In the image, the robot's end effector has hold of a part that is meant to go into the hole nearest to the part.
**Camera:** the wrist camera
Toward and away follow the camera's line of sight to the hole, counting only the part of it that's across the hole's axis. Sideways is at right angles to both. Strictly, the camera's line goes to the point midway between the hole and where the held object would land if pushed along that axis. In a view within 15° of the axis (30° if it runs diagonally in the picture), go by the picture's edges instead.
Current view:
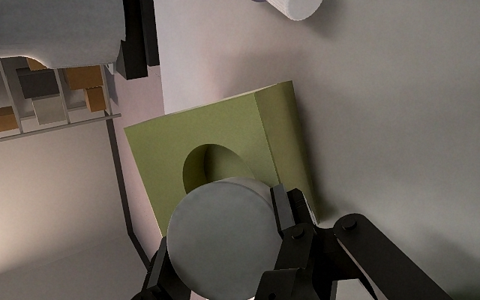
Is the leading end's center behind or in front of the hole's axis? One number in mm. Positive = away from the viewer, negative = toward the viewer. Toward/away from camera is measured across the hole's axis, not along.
-7.4
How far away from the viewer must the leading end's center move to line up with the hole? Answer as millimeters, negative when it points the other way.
7.4
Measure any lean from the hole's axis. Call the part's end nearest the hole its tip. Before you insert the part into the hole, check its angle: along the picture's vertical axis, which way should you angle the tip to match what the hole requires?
Up
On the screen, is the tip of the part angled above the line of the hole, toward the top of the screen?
No
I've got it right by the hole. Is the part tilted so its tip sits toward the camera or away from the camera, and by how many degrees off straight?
Tip away from the camera, 27°
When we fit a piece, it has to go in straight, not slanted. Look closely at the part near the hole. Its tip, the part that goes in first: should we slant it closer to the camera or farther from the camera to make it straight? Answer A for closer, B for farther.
A
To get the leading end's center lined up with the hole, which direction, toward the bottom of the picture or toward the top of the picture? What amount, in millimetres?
24.6 mm up
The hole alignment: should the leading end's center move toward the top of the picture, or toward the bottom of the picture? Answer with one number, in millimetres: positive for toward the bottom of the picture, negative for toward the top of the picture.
-24.6
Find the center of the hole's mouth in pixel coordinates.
[218, 187]
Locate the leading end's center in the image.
[240, 225]
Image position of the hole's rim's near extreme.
[246, 163]
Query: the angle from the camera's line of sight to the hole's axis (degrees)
43
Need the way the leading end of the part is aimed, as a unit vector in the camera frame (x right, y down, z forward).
[0.21, 0.01, 0.98]
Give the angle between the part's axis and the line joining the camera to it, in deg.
16
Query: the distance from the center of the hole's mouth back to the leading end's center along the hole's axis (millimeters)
13.0
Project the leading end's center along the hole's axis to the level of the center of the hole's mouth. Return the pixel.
[251, 215]
